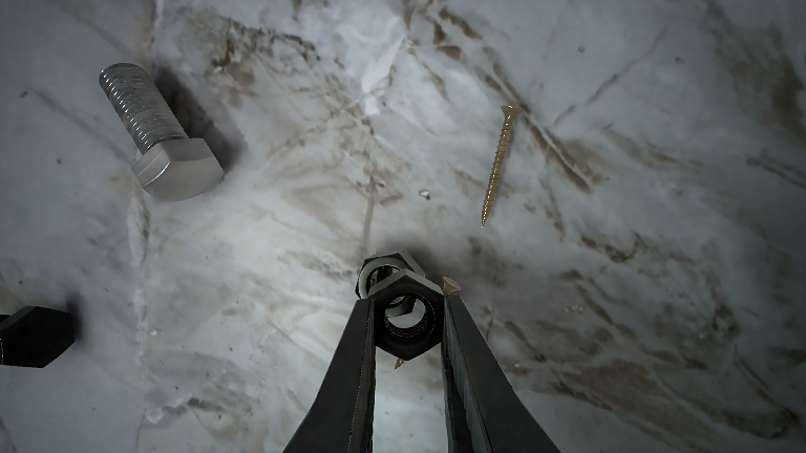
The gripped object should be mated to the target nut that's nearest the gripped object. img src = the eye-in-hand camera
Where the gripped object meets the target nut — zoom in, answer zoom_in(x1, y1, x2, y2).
zoom_in(320, 200, 520, 400)
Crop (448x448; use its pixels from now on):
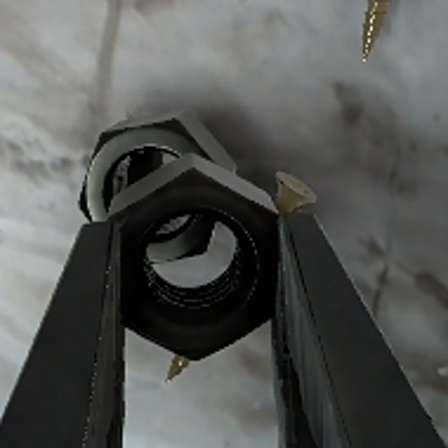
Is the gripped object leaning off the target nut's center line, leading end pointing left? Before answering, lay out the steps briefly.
Leading end at (191, 238)
10 mm back along its center line: (193, 263)
If it were straight, that would be at (179, 262)
The difference has a component of 14.4 px right
At about 8.18 px/mm, that's 14.4 / 8.18 = 1.8 mm
Its rear end leans asin(1.8 / 10) = 10° that way, so its leading end points left
So: yes
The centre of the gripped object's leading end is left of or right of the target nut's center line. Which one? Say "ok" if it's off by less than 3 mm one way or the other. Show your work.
Leading end at (191, 238), target nut at (151, 195)
Gap along the axis ≈ 9.8 mm
Pushed straight on, it lands at (201, 218)
Its miss has a component of 49.9 px right
Scale that way ≈ 6.74 px/mm
Offset = 49.9 / 6.74 = 7.4 mm
So: right
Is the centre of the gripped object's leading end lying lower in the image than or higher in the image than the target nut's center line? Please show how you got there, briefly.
Leading end at (191, 238), target nut at (151, 195)
Gap along the axis ≈ 9.8 mm
Pushed straight on, it lands at (201, 218)
Its miss has a component of 21.1 px down in the image
Scale that way ≈ 6.72 px/mm
Offset = 21.1 / 6.72 = 3.1 mm
So: lower
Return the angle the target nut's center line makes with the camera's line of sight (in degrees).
18°
